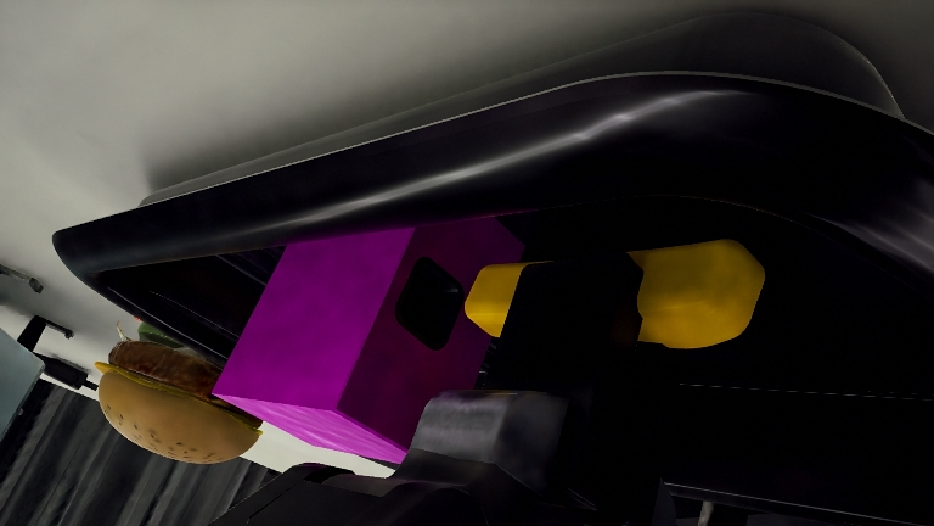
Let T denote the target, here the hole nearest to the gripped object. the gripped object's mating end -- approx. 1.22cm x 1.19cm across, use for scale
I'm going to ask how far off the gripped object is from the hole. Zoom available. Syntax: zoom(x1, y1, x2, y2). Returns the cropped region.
zoom(310, 140, 640, 470)
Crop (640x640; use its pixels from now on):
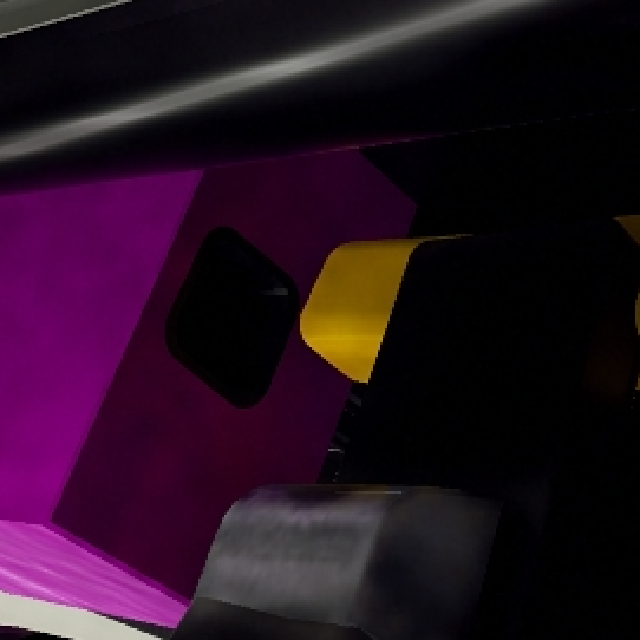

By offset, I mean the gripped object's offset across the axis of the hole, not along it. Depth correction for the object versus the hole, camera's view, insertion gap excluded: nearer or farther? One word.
nearer

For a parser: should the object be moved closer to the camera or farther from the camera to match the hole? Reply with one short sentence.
It should be moved closer to the camera.

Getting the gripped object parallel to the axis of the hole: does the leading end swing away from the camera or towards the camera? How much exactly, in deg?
0°

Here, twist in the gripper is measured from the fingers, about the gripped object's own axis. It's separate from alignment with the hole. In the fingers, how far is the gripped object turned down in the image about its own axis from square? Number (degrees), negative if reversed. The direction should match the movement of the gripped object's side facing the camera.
-2

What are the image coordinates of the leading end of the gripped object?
[333, 315]

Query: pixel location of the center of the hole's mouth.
[235, 317]

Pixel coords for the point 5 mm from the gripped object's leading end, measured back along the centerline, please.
[370, 314]

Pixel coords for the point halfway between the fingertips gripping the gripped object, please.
[580, 291]

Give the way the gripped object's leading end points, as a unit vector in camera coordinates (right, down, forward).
[-0.70, 0.06, 0.71]

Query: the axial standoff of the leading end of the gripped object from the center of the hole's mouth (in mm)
9.8

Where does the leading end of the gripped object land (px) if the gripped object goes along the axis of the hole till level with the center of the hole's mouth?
[265, 317]
